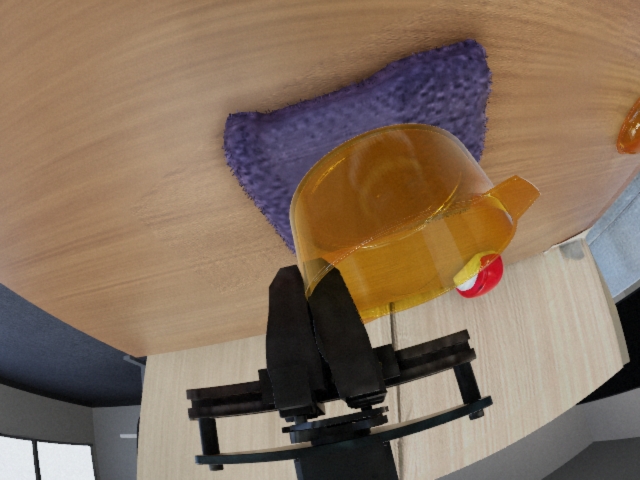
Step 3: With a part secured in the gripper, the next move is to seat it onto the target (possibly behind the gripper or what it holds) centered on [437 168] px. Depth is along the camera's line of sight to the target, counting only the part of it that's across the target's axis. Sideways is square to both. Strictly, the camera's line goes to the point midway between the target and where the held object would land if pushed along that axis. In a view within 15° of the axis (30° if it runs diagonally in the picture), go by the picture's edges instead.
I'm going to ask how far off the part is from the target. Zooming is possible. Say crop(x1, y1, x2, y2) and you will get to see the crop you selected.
crop(160, 0, 520, 360)
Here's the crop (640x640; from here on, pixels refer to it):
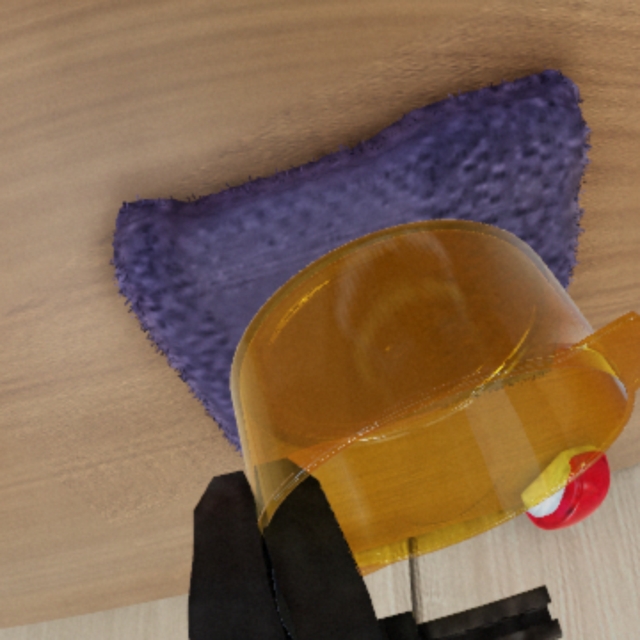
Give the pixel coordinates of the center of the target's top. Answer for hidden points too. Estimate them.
(493, 300)
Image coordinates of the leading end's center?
(395, 348)
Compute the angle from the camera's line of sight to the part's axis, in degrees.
55.8
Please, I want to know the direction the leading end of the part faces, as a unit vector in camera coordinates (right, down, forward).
[-0.24, -0.83, 0.51]
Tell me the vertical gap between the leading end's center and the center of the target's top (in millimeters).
3.0
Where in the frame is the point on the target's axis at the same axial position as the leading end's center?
(499, 308)
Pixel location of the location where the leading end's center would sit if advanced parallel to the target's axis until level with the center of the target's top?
(390, 339)
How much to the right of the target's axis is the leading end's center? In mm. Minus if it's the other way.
-27.0
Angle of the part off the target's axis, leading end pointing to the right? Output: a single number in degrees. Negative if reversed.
0.6
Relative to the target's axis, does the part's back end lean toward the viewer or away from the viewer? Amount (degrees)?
0.9° away
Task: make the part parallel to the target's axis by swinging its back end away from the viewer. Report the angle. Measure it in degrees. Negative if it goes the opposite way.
-0.9
